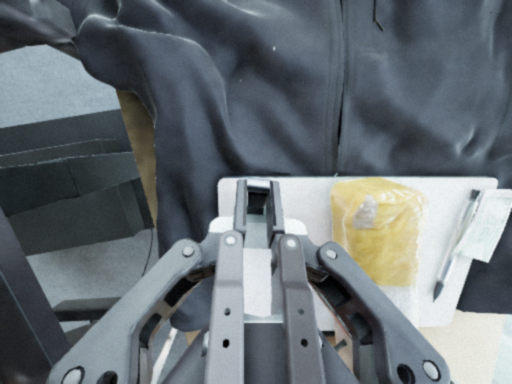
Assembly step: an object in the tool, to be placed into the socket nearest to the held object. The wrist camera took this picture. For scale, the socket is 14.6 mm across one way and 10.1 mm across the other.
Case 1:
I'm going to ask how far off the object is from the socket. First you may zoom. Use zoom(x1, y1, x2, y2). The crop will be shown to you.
zoom(210, 140, 310, 240)
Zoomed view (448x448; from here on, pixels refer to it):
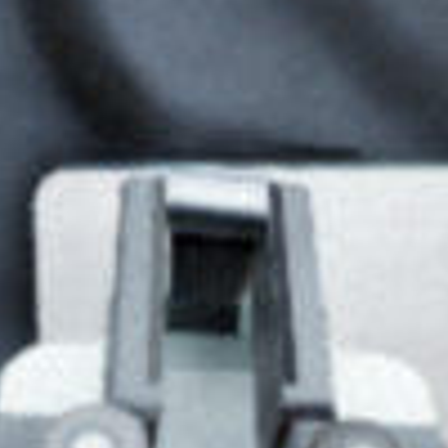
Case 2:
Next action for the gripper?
Swing the object's back end 22.0 degrees further from the camera, pivoting on its leading end. Shift the object 5 mm further from the camera. Then guide it straight in.
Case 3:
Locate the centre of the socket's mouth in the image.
[202, 314]
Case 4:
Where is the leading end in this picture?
[208, 281]
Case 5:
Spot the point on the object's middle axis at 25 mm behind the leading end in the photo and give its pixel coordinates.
[219, 190]
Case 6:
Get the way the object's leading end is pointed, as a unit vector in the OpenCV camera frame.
[-0.05, 0.55, 0.83]
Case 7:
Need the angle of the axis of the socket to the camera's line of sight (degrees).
50.4 degrees
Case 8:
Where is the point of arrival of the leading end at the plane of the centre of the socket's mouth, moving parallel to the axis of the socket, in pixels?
[203, 332]
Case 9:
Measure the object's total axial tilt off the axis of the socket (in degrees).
22.0 degrees
